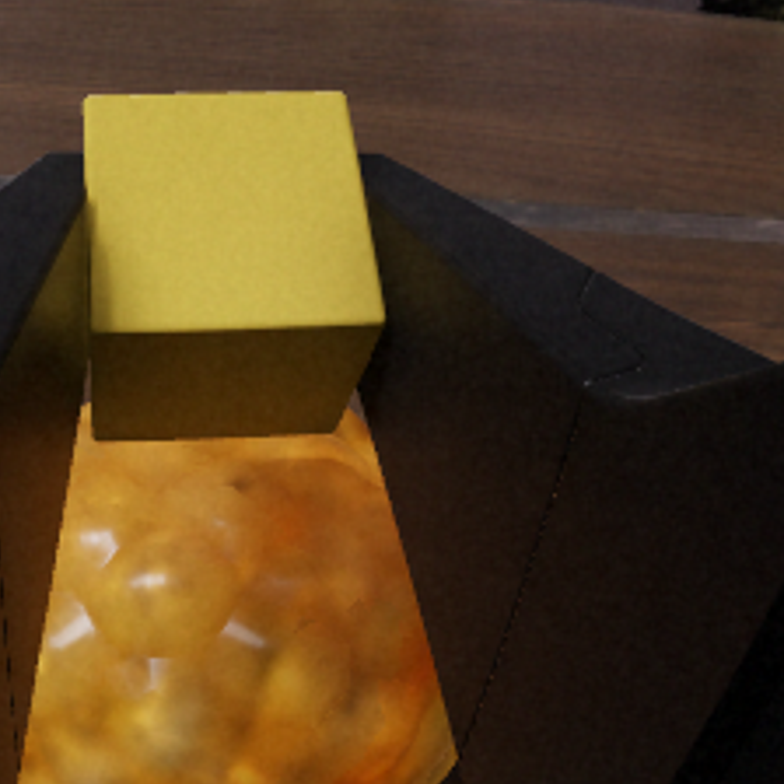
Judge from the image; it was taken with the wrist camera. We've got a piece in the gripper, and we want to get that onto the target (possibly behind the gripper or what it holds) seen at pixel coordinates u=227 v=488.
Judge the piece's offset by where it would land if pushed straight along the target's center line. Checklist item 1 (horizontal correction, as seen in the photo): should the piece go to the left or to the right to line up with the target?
Right
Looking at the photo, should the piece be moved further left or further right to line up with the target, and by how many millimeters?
Further right, 3.2 mm
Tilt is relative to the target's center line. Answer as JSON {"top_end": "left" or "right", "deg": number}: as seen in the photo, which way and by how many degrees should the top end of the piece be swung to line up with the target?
{"top_end": "left", "deg": 4}
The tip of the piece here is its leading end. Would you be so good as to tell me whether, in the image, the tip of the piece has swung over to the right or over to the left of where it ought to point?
It has swung 4° over to the left.
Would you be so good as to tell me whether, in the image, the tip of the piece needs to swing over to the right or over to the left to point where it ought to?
It needs to swing 4° over to the right.
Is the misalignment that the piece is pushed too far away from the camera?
No
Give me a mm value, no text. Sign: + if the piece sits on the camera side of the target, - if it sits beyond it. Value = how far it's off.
9.1
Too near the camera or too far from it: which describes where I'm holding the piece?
Too near the camera.
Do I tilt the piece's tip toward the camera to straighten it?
Yes.
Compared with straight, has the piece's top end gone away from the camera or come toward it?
Toward
